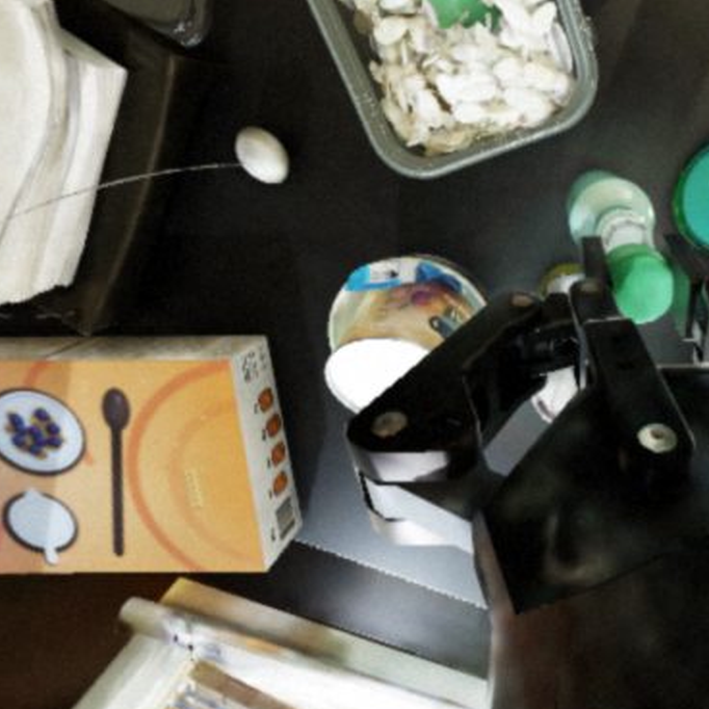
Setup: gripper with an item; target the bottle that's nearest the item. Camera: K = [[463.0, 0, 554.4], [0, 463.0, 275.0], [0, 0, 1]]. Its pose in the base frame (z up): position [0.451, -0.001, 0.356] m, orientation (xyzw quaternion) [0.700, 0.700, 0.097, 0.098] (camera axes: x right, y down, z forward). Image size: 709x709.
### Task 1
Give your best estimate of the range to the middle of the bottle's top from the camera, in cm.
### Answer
20.1 cm
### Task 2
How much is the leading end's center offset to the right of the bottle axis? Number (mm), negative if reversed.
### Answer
-3.9
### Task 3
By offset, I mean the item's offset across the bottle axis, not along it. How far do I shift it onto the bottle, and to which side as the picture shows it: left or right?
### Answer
3.9 mm to the right
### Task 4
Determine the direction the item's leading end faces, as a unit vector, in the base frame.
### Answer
[0.03, 0.00, -1.00]
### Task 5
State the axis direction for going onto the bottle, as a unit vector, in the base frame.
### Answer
[0.00, 0.00, -1.00]
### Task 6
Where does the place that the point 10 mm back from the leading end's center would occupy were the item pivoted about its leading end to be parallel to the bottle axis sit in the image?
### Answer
(635, 282)
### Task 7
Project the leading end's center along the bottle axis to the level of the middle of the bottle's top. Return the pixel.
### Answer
(621, 257)
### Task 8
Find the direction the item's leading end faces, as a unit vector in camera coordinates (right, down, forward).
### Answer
[0.00, -0.25, 0.97]
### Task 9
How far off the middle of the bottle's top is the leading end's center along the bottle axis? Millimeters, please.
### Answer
Unclear from this far: probably 17 to 38 mm. A closer look would settle it.
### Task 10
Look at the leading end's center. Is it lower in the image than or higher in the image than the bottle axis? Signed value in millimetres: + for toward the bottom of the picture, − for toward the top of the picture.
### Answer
4.5
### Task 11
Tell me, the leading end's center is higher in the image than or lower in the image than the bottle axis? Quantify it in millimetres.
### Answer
4.5 mm lower
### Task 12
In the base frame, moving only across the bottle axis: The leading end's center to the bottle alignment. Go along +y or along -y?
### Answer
+y
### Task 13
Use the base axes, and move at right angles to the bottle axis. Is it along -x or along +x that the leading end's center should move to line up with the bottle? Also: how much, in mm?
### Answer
4.5 mm -x
